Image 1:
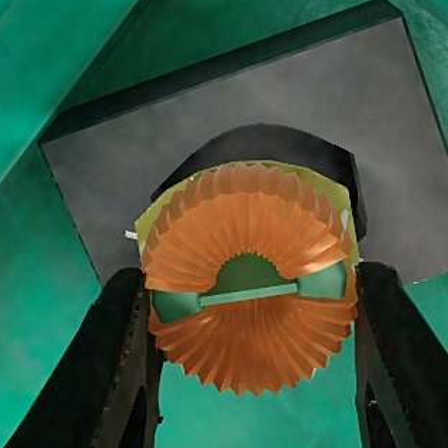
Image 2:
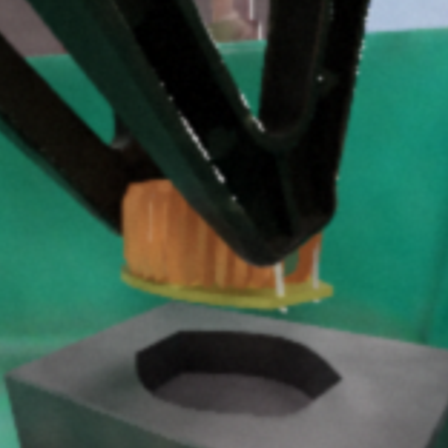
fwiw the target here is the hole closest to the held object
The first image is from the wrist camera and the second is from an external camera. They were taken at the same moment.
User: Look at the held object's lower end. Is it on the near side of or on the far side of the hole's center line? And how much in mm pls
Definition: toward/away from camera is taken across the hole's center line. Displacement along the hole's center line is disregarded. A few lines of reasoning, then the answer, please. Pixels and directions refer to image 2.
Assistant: Image 2: leading end at (216, 286), hole at (230, 365)
Image 1: leading end at (246, 250), hole at (263, 209)
Let g be the gap along the axis, d the offset away from image 2's camera, and s the offset to the right in image 2
s ≈ -2.1 mm
In image 2 it looks 12.9 mm out along the axis: 0.91 g + 0.42 d + 0.01 s = 12.9
In image 1 it looks 5.8 mm out along the axis: 0.44 g - 0.59 d - 0.68 s = 5.8
Solving: g = 13.1 mm, d = 2.4 mm
=> far side, 2.4 mm
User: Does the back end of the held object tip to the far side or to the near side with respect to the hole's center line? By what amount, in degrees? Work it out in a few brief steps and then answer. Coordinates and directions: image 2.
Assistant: If it were straight, the held object would be seen about 74° from end-on
It's seen about 79° from end-on
Its back end leans 79 - 74 = 5° to the far side, so its leading end points to the near side
=> far side, 5 deg
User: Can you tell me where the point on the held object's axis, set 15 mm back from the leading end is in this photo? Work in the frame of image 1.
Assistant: (245, 295)
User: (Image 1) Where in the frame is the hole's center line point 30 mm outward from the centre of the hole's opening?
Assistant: (272, 314)
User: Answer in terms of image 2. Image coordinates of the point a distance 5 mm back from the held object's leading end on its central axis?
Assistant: (218, 255)
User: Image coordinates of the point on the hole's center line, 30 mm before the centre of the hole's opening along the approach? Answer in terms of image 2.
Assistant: (227, 177)
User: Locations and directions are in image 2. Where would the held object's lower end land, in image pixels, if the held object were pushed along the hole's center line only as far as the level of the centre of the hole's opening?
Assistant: (218, 359)
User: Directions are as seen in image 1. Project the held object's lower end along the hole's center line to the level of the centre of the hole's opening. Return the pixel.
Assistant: (245, 211)
